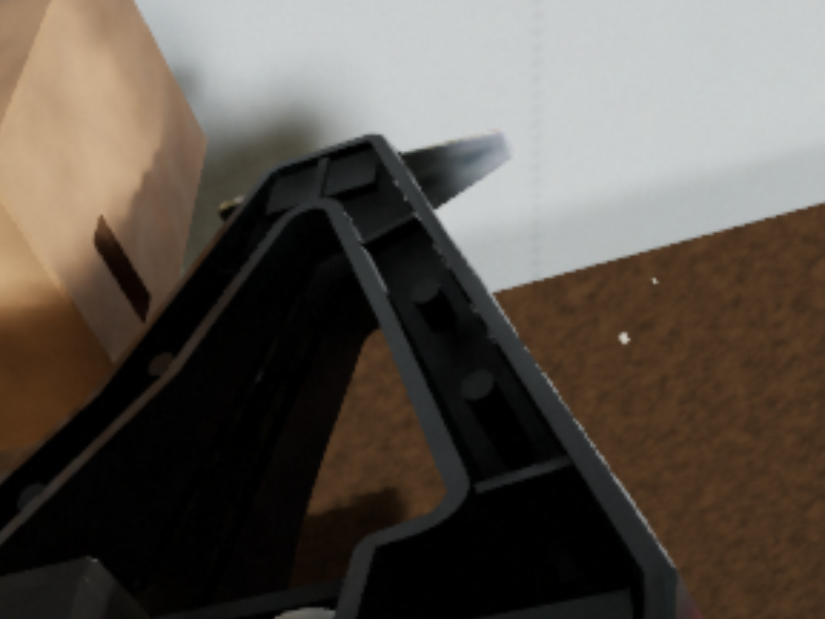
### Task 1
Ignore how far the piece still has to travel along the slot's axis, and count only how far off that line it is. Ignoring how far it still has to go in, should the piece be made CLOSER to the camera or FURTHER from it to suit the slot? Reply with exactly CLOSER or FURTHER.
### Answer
CLOSER
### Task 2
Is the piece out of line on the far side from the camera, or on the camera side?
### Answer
On the far side from the camera, 1.5 mm.
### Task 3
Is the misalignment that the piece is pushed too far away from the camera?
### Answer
Yes
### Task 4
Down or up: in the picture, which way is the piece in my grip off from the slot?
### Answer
up
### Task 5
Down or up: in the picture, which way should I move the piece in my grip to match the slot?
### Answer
down
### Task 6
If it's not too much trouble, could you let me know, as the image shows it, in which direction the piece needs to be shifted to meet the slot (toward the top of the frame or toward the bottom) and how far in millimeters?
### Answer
Toward the bottom of the frame, 0.6 mm
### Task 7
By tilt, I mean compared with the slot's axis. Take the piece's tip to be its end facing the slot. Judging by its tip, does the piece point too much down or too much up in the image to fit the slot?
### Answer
down
